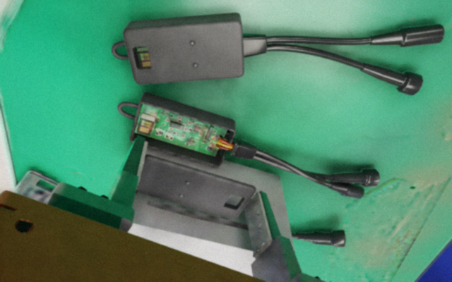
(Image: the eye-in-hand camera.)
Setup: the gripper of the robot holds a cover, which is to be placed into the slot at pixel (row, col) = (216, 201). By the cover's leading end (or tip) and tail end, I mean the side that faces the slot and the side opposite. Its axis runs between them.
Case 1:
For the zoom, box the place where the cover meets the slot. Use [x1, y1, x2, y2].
[90, 40, 310, 260]
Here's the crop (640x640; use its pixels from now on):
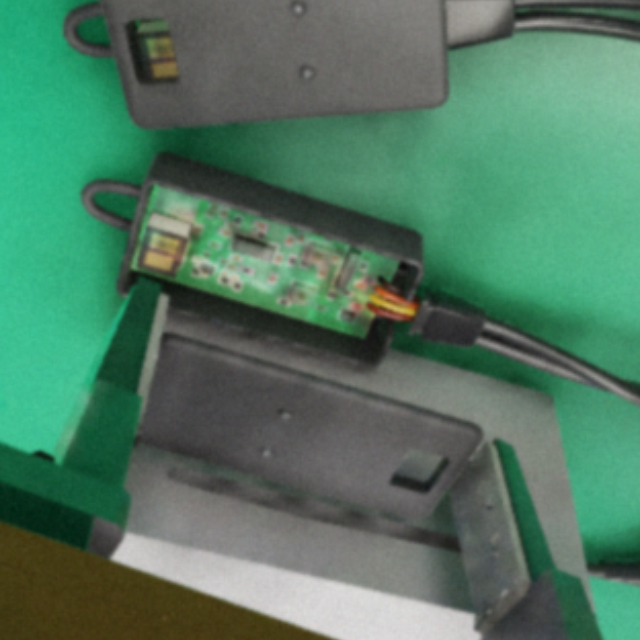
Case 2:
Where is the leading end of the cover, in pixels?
(277, 480)
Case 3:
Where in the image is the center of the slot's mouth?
(324, 513)
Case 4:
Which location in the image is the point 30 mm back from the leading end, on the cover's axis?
(319, 398)
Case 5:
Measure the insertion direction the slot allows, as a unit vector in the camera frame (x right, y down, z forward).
[-0.35, 0.76, 0.55]
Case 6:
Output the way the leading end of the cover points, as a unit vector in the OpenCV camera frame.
[-0.35, 0.66, 0.67]
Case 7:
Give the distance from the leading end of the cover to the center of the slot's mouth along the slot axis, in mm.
2.6 mm
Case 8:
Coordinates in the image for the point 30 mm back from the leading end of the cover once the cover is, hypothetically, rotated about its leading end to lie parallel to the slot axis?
(320, 381)
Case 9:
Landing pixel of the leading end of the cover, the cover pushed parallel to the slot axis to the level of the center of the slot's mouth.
(273, 488)
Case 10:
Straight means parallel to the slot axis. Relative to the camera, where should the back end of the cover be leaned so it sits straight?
Away from the camera
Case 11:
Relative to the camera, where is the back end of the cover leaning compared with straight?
Toward the camera
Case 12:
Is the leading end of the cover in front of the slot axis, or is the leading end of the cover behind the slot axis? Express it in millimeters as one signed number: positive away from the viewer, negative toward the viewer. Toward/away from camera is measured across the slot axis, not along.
0.4
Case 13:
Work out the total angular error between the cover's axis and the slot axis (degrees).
9°
